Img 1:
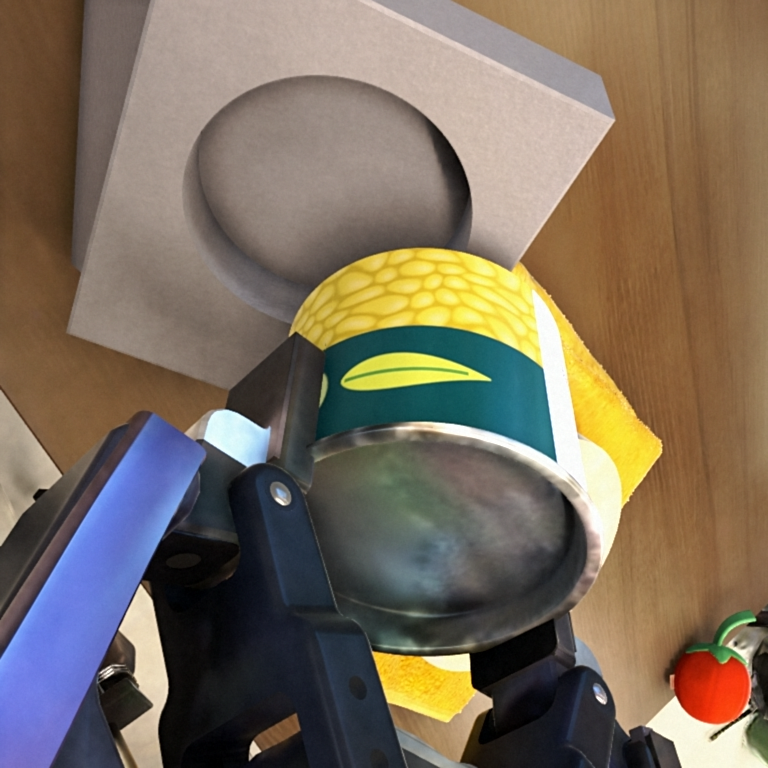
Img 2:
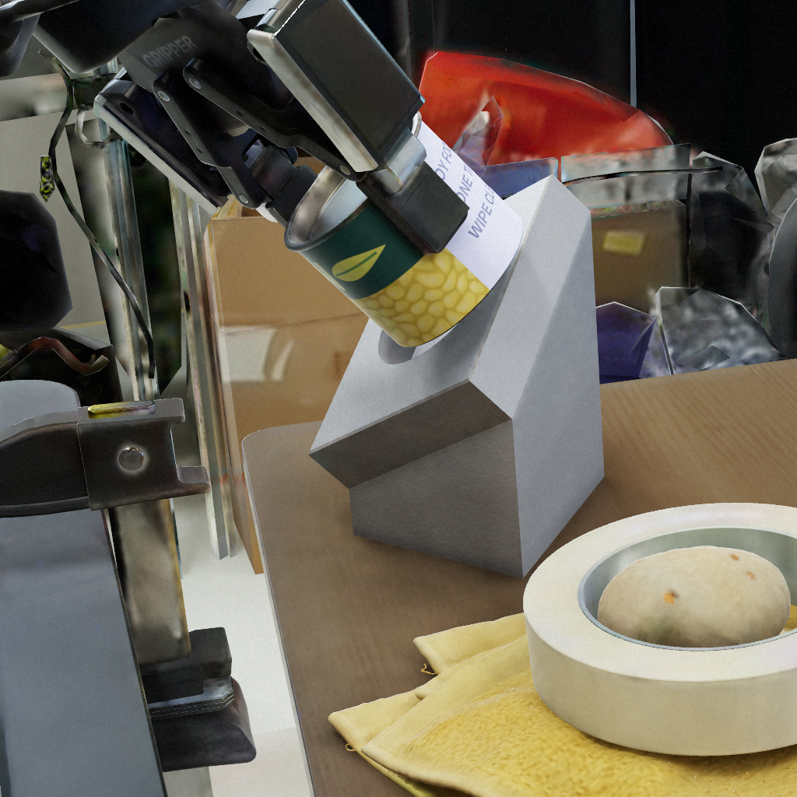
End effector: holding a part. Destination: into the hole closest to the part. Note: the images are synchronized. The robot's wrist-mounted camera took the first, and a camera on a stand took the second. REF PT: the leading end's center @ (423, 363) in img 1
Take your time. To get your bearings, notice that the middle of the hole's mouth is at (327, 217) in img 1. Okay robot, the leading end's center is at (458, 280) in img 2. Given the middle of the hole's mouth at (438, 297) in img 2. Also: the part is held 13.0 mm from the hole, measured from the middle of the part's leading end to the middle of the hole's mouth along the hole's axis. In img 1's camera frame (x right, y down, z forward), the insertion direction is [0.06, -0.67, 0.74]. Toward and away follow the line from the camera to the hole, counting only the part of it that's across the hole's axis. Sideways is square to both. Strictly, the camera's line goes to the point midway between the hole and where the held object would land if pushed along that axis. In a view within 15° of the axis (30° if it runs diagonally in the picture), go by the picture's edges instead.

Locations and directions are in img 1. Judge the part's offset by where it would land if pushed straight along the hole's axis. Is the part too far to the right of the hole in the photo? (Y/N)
Y
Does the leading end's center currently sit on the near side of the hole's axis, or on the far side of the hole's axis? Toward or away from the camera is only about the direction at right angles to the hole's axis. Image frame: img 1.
Far side
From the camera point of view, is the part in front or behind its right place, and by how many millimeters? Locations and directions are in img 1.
Behind, 28.1 mm
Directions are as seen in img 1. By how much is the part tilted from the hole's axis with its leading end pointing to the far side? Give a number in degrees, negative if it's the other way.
1
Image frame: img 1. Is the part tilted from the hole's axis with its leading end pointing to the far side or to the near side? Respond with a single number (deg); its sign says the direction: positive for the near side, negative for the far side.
-1
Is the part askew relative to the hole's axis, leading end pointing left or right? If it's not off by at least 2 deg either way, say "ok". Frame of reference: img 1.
ok
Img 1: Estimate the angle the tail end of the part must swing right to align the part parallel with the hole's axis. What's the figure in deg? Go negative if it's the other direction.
0
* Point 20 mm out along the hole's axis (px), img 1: (316, 269)
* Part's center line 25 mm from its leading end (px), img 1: (421, 439)
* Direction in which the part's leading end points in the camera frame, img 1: [0.05, -0.66, 0.75]
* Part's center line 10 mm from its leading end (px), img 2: (439, 262)
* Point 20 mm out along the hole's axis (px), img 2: (401, 264)
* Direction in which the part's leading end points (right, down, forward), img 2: [0.69, 0.63, 0.37]
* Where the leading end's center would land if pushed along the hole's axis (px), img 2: (483, 303)
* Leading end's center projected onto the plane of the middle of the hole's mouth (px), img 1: (424, 328)
